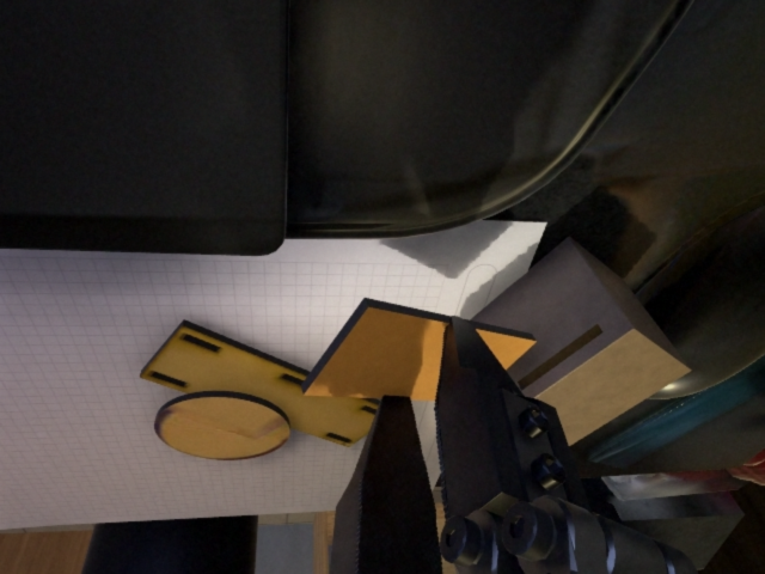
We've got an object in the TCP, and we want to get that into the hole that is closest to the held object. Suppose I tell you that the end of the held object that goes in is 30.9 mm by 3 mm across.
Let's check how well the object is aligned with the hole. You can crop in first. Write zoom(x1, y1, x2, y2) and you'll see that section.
zoom(295, 80, 765, 550)
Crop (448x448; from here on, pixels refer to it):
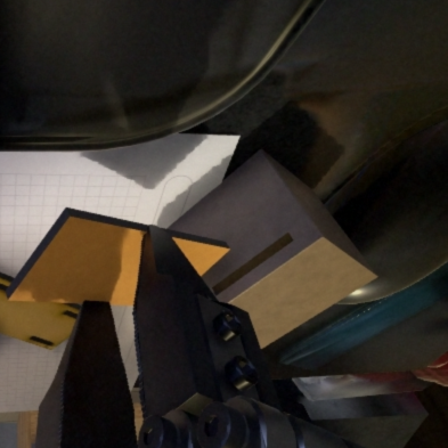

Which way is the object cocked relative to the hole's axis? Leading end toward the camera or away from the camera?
Away

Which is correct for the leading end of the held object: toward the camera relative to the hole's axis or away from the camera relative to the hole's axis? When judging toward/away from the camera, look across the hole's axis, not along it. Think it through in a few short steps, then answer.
Leading end at [196, 275], hole at [250, 265]
Gap along the axis ≈ 12.1 mm
Pushed straight in, it lands at [219, 287]
Its miss has a component of 16.6 px away from the camera
Scale that way ≈ 2.47 px/mm
Offset = 16.6 / 2.47 = 6.7 mm
Final answer: Away

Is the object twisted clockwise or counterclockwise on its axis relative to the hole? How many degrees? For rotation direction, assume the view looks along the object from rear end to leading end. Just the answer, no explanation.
Counterclockwise, 2°
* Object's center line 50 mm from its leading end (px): [73, 260]
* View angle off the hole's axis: 39°
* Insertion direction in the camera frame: [0.76, 0.41, 0.51]
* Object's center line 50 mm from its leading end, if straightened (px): [78, 215]
